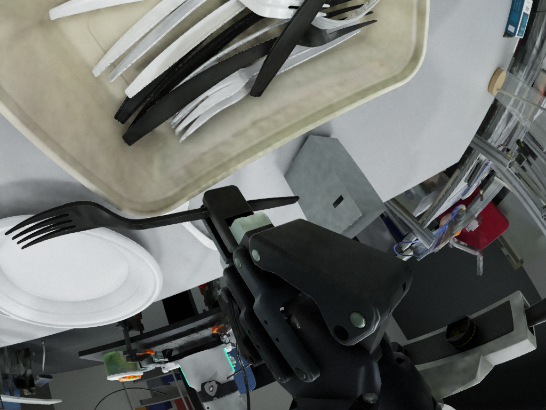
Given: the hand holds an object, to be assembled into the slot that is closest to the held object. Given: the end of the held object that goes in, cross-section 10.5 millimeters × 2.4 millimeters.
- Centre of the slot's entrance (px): (338, 201)
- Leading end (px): (297, 199)
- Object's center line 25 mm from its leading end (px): (267, 204)
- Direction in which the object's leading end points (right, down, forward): [0.83, -0.14, 0.54]
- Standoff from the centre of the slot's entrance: 35.0 mm
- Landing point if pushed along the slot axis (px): (331, 195)
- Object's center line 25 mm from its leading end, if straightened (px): (267, 202)

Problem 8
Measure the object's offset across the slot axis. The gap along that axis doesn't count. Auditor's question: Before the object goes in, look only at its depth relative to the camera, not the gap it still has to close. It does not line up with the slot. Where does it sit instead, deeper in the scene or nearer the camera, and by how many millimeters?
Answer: Deeper in the scene, 5.8 mm

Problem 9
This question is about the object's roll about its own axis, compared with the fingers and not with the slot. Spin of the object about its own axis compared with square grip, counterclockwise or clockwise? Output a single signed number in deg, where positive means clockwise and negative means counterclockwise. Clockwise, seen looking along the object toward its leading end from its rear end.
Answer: 8.2

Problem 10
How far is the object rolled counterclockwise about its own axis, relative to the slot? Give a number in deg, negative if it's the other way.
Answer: -6.0

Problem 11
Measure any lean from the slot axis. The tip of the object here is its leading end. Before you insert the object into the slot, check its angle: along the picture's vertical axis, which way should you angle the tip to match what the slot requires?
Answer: Down

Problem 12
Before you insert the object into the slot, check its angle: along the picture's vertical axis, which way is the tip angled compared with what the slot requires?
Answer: Up
